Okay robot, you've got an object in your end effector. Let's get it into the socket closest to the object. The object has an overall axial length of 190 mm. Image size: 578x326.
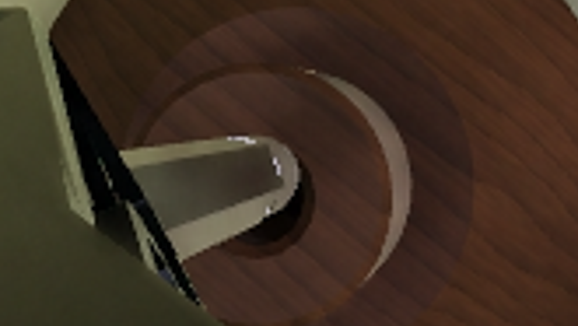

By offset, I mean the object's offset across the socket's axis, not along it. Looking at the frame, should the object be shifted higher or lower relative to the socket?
Lower
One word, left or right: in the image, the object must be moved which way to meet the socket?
left
